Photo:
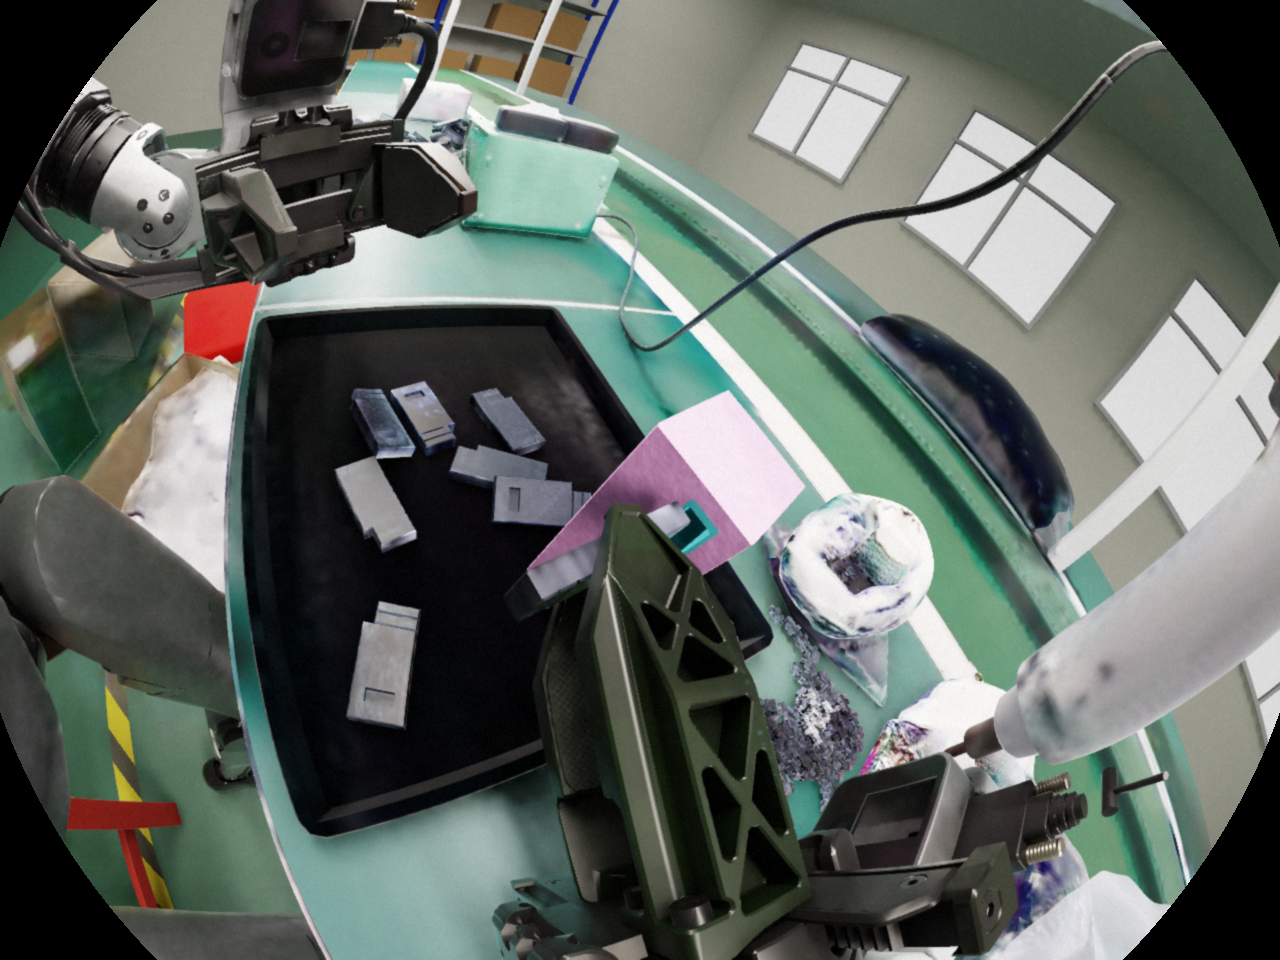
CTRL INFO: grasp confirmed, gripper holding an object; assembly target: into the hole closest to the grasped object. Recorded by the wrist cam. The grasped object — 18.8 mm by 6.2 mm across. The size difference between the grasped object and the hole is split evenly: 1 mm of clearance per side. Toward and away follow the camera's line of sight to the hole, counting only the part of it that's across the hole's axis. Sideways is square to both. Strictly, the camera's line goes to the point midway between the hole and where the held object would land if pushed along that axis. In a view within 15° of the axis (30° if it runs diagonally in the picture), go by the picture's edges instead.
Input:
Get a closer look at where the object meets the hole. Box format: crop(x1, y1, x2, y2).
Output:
crop(420, 410, 740, 730)
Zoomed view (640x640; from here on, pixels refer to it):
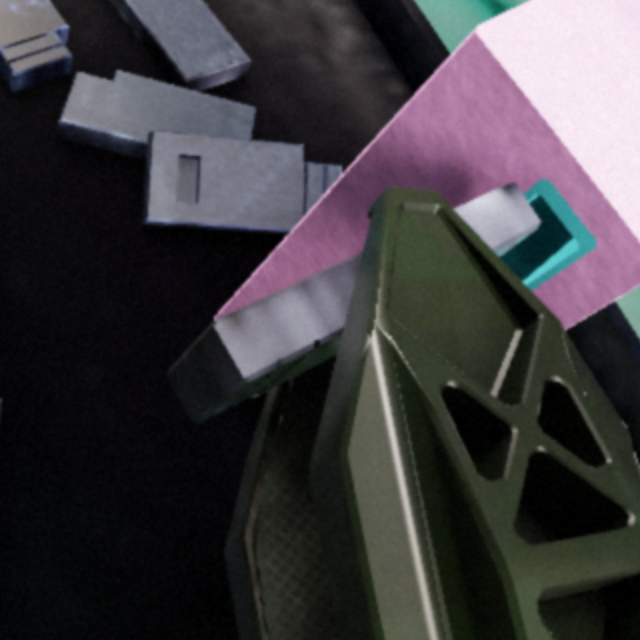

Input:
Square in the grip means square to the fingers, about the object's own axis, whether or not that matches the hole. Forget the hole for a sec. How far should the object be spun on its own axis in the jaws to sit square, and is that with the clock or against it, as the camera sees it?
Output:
5.2 degrees against the clock

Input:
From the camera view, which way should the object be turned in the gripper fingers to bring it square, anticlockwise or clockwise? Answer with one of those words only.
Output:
anticlockwise

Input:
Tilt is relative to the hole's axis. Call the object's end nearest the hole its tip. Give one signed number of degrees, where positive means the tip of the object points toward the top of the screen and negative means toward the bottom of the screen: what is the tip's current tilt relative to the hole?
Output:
-6.9

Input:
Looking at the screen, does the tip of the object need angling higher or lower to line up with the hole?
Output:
Higher

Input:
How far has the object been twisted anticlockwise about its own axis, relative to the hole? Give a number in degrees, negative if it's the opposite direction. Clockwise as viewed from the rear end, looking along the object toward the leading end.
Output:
-0.1
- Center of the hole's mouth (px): [510, 256]
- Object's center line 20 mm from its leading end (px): [362, 300]
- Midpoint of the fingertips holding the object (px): [341, 252]
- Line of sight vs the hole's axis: 46.3°
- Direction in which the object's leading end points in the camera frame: [0.68, -0.27, 0.69]
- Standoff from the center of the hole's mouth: 2.9 mm
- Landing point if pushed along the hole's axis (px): [497, 227]
